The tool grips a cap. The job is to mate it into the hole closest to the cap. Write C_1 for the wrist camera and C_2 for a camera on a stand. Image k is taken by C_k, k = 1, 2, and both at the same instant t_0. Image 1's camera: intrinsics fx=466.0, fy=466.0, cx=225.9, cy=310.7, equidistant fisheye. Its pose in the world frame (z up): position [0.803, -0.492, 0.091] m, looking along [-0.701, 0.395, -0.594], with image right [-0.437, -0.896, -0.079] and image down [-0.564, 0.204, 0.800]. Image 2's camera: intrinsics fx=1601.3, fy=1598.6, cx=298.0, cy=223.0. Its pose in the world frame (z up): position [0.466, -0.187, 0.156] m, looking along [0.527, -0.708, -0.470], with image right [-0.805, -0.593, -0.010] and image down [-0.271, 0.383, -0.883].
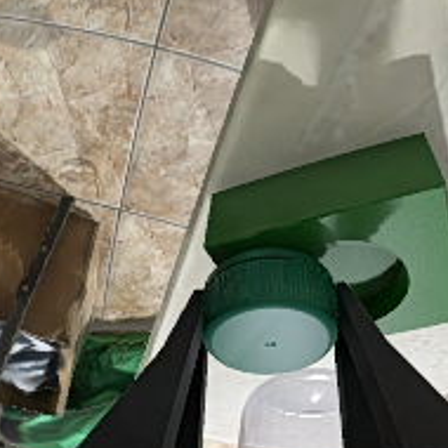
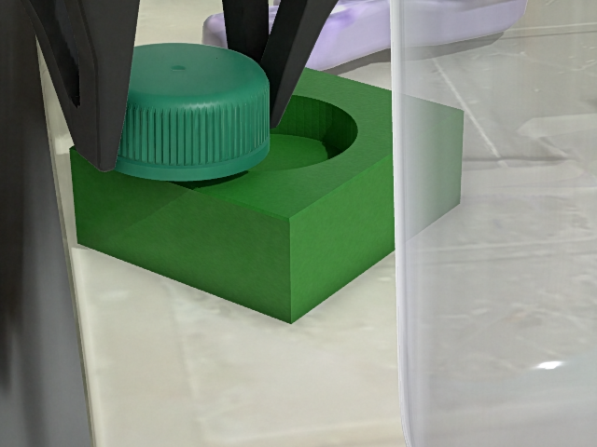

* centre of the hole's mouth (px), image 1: [342, 289]
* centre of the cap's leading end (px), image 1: [269, 295]
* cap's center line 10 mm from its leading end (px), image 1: [270, 319]
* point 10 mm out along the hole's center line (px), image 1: [344, 314]
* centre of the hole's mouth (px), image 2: [265, 130]
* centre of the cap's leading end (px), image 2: [178, 144]
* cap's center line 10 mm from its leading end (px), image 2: [179, 104]
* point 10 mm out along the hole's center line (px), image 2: [264, 92]
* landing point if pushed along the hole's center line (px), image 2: [179, 154]
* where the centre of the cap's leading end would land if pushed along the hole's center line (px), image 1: [269, 289]

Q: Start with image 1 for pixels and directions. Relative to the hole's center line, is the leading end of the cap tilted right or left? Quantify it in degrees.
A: 4° left

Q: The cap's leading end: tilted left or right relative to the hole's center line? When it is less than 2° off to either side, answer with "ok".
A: left
